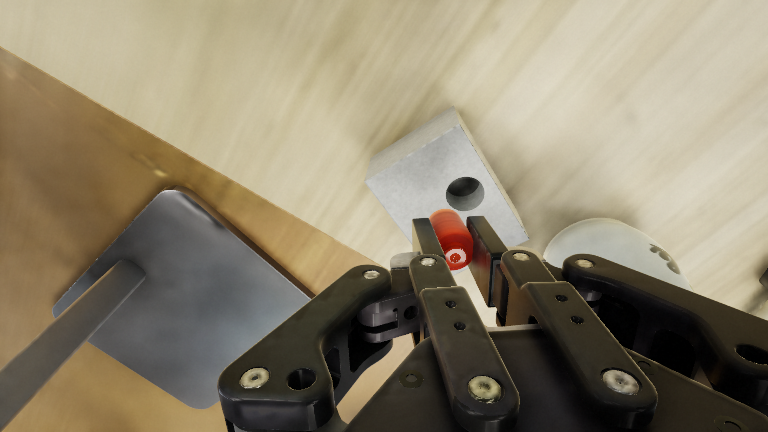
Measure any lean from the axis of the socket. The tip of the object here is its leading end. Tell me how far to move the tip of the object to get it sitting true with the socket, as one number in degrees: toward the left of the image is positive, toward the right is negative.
-6°
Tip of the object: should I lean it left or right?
Right.
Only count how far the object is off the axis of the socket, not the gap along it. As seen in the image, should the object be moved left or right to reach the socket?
Right
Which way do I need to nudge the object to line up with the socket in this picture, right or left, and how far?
Right, 12 mm
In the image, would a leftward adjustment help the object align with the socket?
No
